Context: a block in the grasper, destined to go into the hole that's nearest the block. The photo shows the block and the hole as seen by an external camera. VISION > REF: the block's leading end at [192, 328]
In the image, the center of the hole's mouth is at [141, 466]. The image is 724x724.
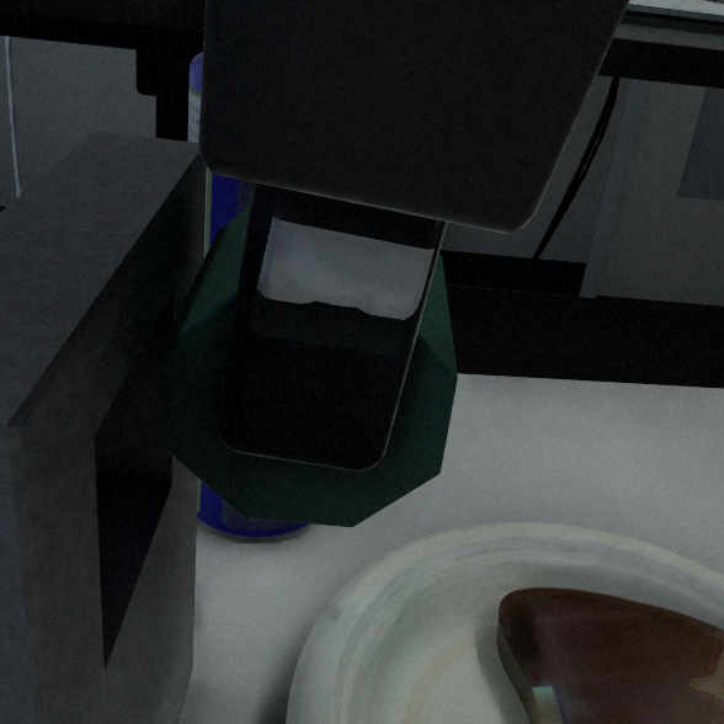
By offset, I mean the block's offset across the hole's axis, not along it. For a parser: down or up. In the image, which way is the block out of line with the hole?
up
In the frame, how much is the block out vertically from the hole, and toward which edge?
21.1 mm, toward the top edge
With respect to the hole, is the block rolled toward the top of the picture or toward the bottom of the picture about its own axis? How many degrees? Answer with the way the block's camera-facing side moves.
1° down
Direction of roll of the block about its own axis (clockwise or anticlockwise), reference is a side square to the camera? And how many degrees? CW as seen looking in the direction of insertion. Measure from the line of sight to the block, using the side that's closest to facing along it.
30° anticlockwise
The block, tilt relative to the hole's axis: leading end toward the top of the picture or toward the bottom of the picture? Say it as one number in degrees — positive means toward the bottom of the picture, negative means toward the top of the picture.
1
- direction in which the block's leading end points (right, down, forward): [-0.99, -0.10, -0.05]
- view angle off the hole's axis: 78°
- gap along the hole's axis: 4.4 mm
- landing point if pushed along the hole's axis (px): [163, 325]
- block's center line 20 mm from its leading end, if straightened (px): [323, 343]
